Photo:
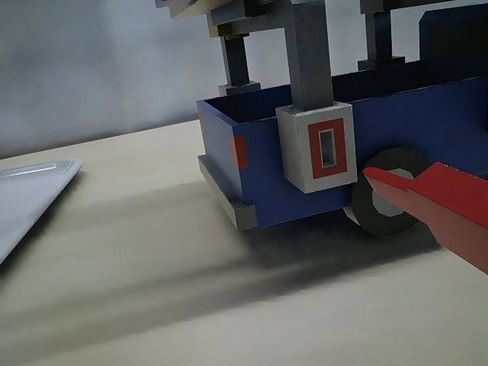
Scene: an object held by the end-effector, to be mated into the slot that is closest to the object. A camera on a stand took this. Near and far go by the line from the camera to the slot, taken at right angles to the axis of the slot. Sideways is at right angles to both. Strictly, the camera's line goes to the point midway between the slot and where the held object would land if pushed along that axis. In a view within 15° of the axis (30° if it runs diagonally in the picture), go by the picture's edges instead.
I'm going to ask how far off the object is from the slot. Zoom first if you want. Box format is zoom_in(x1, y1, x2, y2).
zoom_in(290, 80, 430, 220)
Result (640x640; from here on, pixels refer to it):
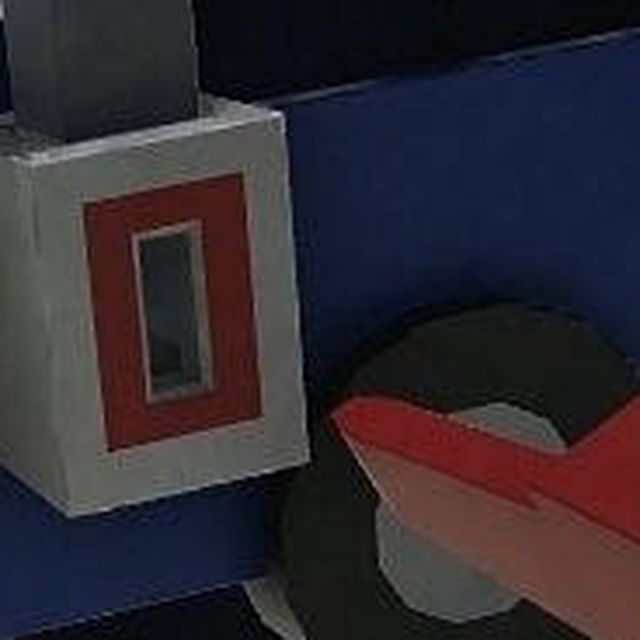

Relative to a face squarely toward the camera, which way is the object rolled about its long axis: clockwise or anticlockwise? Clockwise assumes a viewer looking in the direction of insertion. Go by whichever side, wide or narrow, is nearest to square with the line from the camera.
Clockwise

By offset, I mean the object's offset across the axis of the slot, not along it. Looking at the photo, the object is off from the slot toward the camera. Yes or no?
No

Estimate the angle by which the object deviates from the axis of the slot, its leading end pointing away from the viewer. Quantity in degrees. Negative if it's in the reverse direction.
0

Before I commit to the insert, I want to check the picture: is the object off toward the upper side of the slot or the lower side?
It's off toward the lower side in the picture.

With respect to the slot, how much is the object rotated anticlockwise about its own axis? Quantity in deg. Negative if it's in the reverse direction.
26

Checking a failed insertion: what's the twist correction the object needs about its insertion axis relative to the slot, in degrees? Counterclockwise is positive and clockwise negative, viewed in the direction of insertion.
-26°
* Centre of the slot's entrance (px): (174, 313)
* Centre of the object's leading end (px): (360, 438)
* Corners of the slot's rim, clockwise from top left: (138, 238), (196, 226), (210, 385), (153, 398)
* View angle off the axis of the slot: 27 deg
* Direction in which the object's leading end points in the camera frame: [-0.22, -0.28, 0.93]
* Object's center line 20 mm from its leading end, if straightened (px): (527, 529)
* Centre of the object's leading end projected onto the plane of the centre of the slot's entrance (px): (172, 336)
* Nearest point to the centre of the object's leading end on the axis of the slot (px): (364, 411)
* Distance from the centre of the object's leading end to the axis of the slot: 1.9 mm
